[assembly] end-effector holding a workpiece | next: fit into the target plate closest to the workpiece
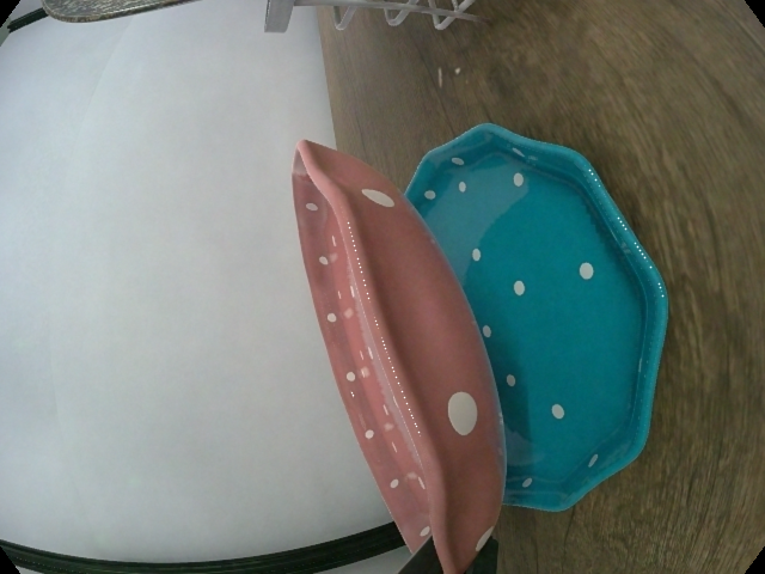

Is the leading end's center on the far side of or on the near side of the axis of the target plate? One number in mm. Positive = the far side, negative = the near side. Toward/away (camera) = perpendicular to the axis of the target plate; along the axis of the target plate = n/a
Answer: 8.3

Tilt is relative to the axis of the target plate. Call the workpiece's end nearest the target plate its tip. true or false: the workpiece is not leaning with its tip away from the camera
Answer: true

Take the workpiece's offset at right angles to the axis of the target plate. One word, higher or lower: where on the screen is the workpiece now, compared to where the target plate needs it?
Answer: lower

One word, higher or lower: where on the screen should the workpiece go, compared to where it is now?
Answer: higher

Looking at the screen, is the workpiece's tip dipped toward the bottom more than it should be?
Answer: No

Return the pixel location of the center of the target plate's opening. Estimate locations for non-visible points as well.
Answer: [467, 330]

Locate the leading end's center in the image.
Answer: [393, 357]

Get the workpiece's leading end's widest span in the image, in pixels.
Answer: 380 px

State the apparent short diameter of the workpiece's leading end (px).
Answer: 122 px

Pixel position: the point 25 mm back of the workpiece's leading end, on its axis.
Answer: [343, 374]

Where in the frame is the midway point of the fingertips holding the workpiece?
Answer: [466, 534]

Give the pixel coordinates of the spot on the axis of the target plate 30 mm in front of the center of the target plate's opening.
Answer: [416, 342]

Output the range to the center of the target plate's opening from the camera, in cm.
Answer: 16.4 cm

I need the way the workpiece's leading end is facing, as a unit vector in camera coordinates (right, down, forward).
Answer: [0.93, -0.26, 0.27]

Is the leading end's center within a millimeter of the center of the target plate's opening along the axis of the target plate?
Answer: No

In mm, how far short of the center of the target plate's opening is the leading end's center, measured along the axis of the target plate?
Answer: 39.2 mm

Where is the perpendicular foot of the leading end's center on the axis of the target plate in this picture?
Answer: [398, 345]

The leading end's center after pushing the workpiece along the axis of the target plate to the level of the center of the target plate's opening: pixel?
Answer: [460, 341]

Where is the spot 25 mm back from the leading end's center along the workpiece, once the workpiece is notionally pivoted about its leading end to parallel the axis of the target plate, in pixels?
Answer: [343, 368]
